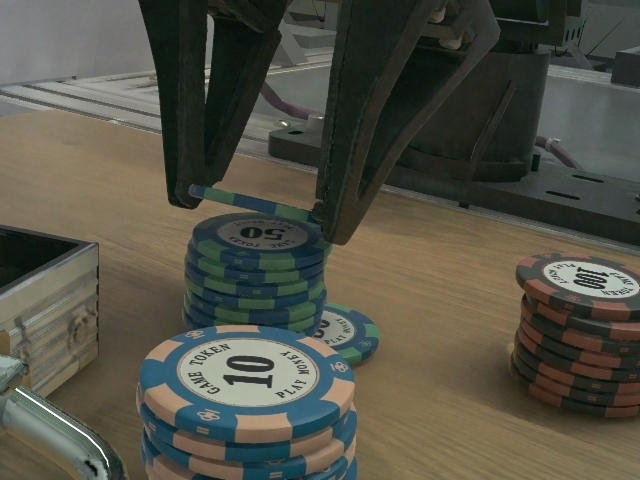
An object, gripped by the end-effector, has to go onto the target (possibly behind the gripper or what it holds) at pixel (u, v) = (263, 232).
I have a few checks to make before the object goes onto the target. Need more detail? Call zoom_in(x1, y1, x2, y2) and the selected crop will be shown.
zoom_in(110, 90, 360, 340)
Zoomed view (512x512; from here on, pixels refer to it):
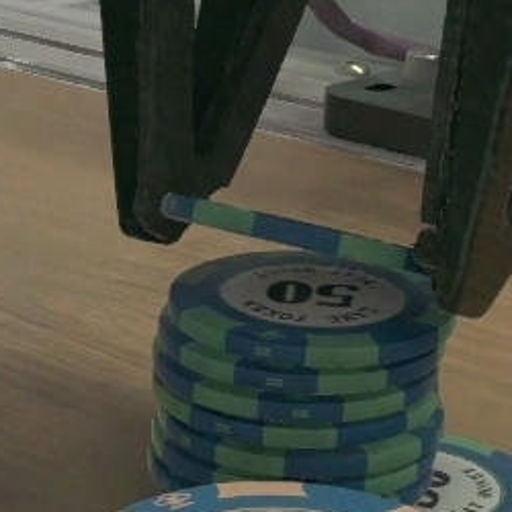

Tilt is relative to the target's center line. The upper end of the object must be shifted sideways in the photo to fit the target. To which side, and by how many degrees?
Left, 9°

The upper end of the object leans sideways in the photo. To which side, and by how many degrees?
Right, 9°

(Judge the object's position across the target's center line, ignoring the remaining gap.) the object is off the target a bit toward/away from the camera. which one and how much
toward, 3.4 mm

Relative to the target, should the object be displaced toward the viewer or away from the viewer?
Away from the viewer

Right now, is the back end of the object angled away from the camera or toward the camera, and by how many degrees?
Away from the camera, 18 degrees

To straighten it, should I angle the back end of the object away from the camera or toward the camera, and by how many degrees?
Toward the camera, 18 degrees

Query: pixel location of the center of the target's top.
(314,292)

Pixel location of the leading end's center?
(305,249)

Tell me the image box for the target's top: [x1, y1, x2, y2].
[168, 247, 456, 343]

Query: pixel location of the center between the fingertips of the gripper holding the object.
(299,262)

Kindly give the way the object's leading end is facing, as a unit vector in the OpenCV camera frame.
[-0.23, 0.97, 0.01]

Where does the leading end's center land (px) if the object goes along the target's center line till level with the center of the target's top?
(302,299)
